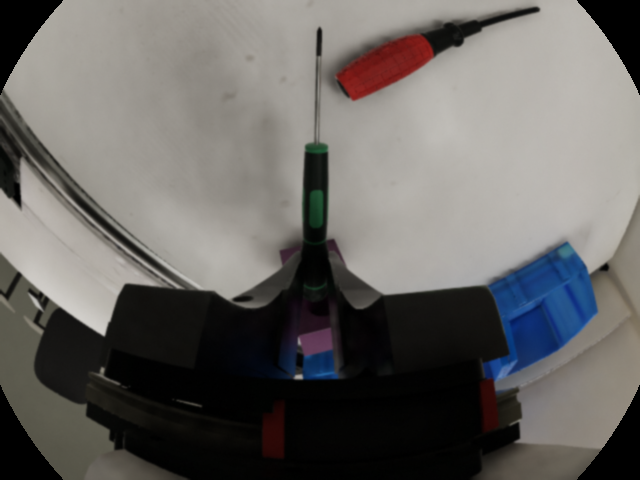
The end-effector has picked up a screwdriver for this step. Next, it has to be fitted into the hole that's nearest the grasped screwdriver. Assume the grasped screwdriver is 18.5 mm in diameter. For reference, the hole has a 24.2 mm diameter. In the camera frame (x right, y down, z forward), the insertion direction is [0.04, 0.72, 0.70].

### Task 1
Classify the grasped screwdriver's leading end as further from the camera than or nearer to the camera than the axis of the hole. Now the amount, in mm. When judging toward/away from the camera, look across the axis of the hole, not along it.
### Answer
2.2 mm further
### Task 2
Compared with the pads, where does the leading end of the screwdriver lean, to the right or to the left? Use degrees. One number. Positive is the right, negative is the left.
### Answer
-3
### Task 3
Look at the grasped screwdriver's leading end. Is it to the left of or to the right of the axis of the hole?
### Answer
Left
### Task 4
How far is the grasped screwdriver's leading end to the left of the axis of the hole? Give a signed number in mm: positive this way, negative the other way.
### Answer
5.2
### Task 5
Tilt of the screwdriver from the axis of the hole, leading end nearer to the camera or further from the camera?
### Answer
Nearer
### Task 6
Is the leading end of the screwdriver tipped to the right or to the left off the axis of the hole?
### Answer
Left
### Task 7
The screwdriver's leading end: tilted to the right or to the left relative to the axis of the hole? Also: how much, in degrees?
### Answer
4° left
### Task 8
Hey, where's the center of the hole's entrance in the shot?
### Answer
x=322, y=301
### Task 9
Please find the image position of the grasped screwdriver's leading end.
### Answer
x=313, y=291
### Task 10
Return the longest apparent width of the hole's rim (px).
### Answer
34
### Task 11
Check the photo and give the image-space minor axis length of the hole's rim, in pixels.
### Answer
29
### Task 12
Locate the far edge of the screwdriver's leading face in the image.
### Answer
x=313, y=281
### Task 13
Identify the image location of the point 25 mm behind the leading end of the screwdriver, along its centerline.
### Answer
x=314, y=266
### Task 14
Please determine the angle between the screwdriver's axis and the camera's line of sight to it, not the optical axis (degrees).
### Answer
37
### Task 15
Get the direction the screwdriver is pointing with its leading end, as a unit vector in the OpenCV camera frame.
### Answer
[-0.03, 0.76, 0.65]
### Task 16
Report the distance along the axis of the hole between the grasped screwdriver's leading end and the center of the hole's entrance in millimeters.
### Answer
9.6 mm
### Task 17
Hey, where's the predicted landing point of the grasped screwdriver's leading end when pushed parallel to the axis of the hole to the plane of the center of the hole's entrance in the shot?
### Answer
x=314, y=299
